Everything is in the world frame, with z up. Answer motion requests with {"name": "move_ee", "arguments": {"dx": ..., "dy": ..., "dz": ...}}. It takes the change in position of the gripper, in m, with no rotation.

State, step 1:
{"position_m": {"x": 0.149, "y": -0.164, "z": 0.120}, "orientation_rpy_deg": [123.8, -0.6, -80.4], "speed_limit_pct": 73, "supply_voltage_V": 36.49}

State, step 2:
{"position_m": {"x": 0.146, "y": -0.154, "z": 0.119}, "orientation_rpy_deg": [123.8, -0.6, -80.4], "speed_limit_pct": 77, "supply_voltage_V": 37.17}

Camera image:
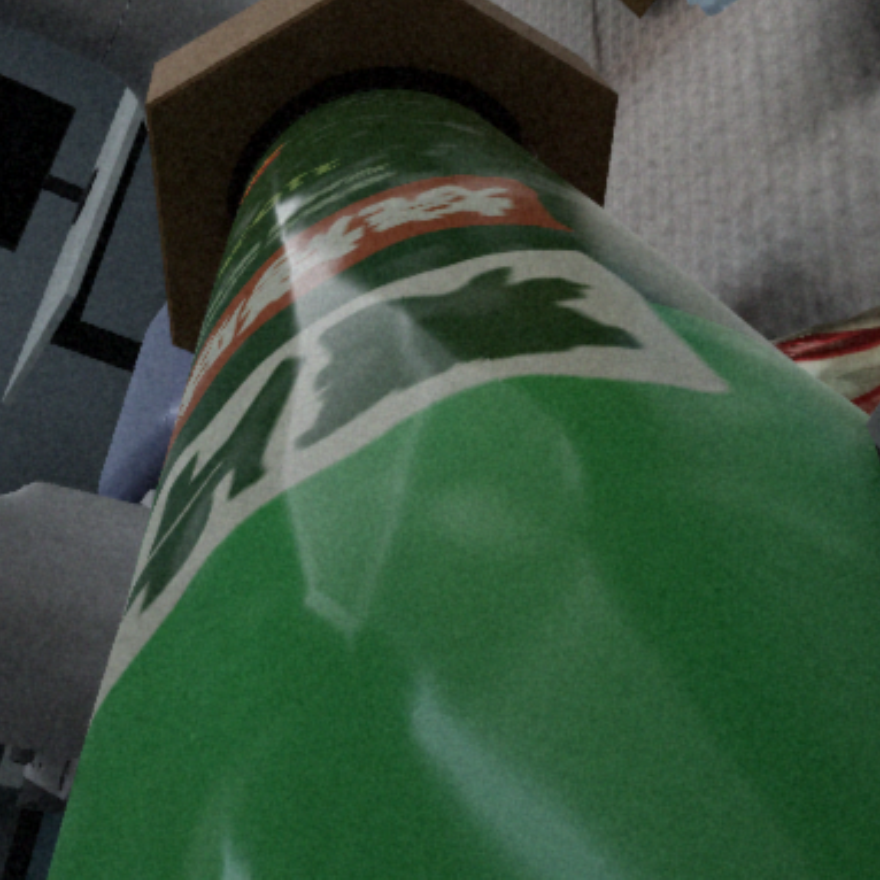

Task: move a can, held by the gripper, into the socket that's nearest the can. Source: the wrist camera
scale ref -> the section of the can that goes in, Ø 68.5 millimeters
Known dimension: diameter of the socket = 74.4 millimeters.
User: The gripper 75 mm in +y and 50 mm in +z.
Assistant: {"name": "move_ee", "arguments": {"dx": 0.000, "dy": 0.075, "dz": 0.050}}

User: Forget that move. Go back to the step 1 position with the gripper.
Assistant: {"name": "move_ee", "arguments": {"dx": 0.003, "dy": -0.010, "dz": 0.001}}

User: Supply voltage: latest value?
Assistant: 37.17 V
